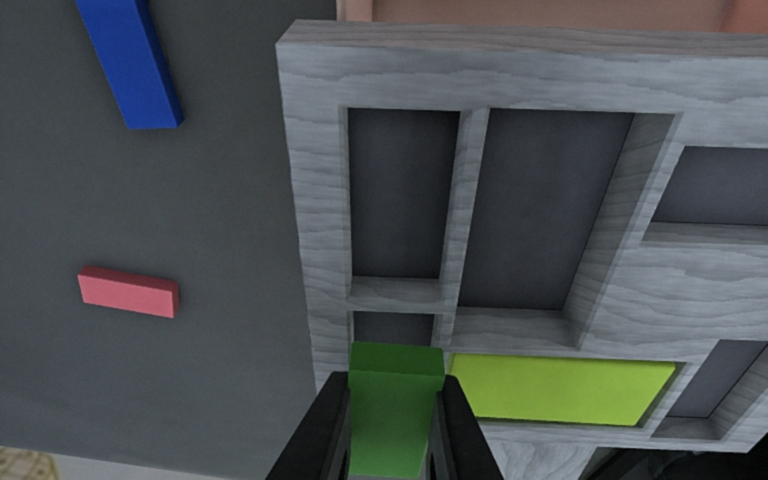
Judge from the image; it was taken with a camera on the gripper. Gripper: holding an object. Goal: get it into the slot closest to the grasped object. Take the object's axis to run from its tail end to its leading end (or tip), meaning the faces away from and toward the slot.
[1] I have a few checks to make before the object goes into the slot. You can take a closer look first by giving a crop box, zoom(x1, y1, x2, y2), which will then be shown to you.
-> zoom(250, 210, 520, 480)
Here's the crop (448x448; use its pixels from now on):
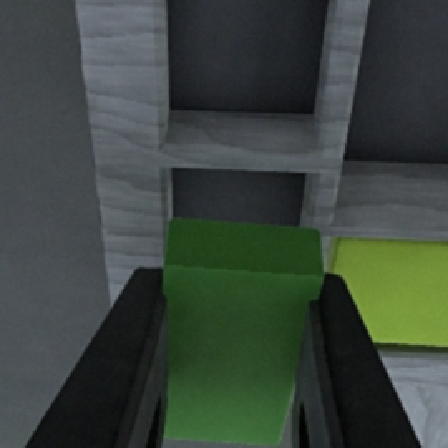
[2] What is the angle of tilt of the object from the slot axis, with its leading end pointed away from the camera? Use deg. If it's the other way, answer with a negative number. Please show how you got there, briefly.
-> If it were straight, the object would be seen about 57° from end-on
It's seen about 57° from end-on
Its tail end leans 57 - 57 = 0°
Answer: 0
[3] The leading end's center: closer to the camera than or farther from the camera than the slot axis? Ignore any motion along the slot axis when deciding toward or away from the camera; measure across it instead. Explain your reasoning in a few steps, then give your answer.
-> Leading end at (230, 318), slot at (234, 271)
Gap along the axis ≈ 13.2 mm
Pushed straight in, it lands at (232, 243)
Its miss has a component of 28.2 px closer to the camera
Scale that way ≈ 3.96 px/mm
Offset = 28.2 / 3.96 = 7.1 mm
Answer: Closer
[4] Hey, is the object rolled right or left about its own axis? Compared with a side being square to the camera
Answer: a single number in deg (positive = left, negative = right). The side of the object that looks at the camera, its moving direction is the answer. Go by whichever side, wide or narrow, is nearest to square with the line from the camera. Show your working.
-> Across its leading end, its midline runs from (163, 313) to (297, 323)
Square to the camera, that would run from (163, 316) to (298, 320)
So it's rolled about 4° right
Answer: -4
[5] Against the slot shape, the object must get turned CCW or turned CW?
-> CCW
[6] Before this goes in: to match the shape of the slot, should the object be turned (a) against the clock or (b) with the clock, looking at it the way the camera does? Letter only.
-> a
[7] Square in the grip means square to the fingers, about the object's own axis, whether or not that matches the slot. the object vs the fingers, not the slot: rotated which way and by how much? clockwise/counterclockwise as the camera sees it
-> clockwise, 2°
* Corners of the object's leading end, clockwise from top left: (168, 214), (321, 225), (278, 399), (159, 391)
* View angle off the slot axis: 54°
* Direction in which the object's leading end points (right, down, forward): [0.03, -0.61, 0.79]
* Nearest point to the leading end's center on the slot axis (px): (233, 346)
